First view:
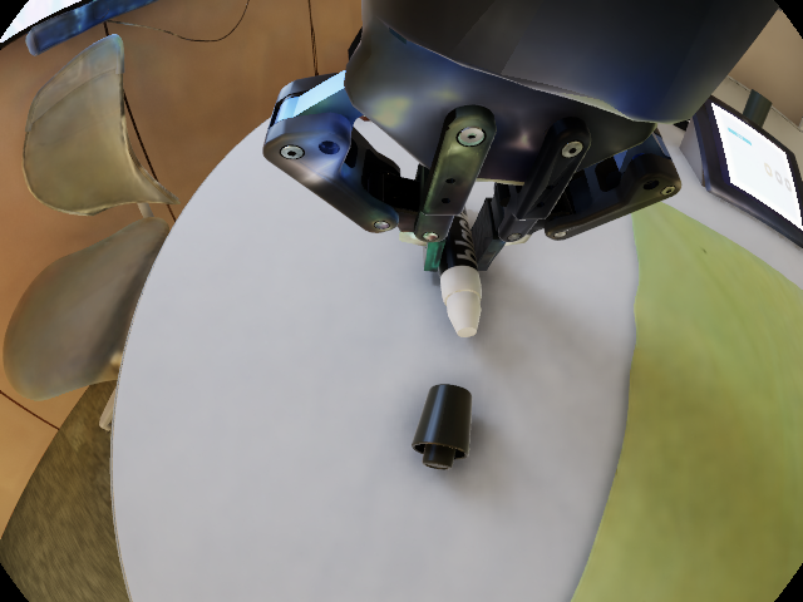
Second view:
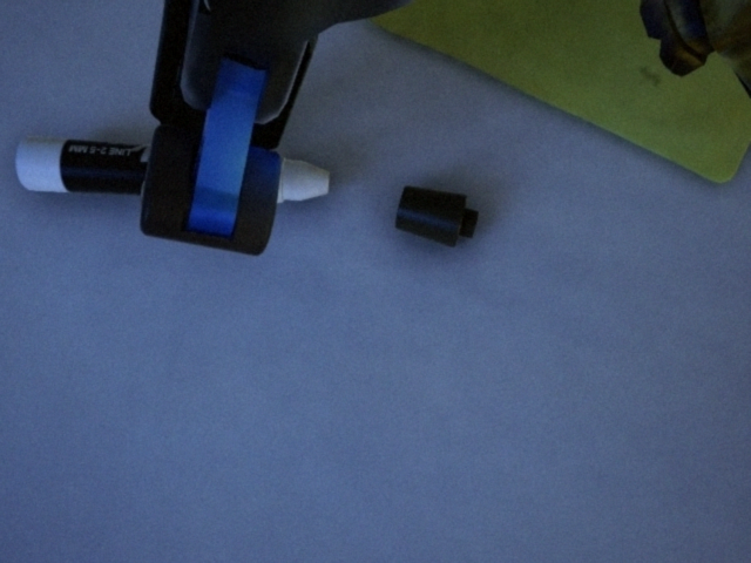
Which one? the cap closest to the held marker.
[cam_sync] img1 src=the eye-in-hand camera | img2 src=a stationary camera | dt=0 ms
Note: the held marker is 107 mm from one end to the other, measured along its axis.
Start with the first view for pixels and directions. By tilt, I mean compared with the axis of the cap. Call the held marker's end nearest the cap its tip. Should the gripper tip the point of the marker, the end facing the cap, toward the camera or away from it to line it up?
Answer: Toward the camera
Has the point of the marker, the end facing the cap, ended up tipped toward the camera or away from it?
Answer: Away from it
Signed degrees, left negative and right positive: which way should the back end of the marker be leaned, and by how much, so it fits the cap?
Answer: +12.8°
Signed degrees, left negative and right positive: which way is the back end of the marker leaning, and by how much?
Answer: -12.8°
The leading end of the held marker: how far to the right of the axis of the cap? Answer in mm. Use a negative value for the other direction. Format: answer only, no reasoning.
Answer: 3
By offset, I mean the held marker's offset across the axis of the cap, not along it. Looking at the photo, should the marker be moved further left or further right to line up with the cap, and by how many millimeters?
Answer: Further left, 3 mm
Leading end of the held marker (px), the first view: (466, 332)
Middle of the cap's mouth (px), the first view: (450, 393)
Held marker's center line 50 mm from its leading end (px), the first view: (454, 245)
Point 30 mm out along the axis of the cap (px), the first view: (461, 328)
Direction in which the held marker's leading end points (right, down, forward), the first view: [0.00, 0.81, -0.58]
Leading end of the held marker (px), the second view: (328, 182)
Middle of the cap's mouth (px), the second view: (400, 207)
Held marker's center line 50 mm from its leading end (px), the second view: (190, 173)
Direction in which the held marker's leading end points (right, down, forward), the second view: [1.00, 0.06, 0.04]
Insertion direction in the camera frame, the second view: [0.96, 0.24, -0.10]
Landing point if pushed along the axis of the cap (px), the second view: (402, 200)
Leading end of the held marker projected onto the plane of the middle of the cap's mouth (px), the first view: (457, 394)
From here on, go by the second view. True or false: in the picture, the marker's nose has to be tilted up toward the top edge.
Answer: False
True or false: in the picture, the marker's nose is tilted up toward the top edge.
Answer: True
